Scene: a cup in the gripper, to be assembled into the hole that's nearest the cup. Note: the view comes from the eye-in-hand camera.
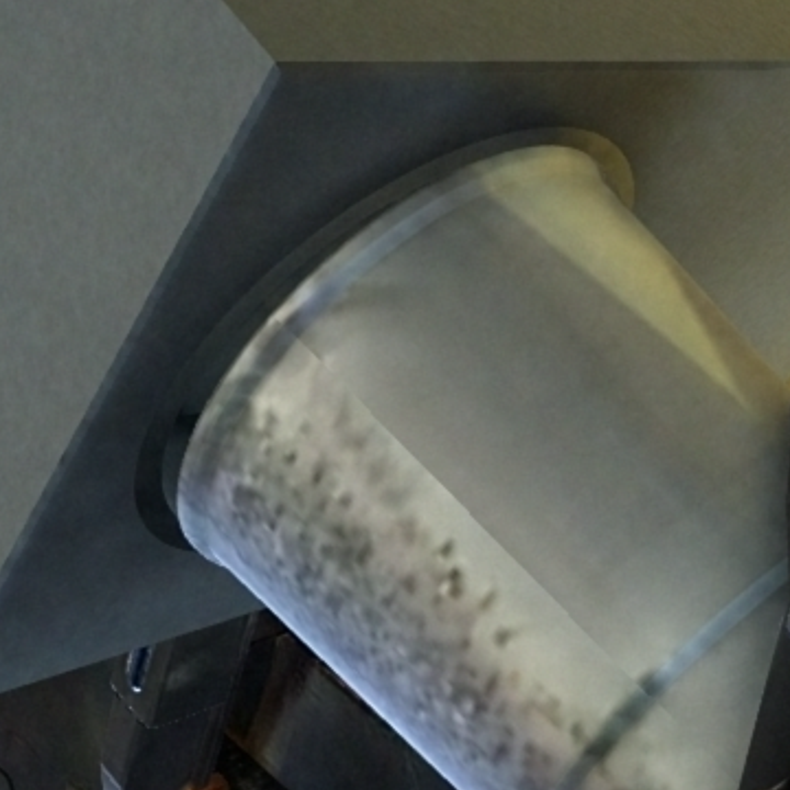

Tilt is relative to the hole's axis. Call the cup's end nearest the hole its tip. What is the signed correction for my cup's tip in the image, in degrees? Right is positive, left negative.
4.1°

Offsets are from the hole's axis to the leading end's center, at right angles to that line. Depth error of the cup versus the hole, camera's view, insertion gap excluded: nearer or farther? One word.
nearer

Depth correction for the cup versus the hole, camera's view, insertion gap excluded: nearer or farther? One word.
farther

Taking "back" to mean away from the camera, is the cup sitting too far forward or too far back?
too far forward
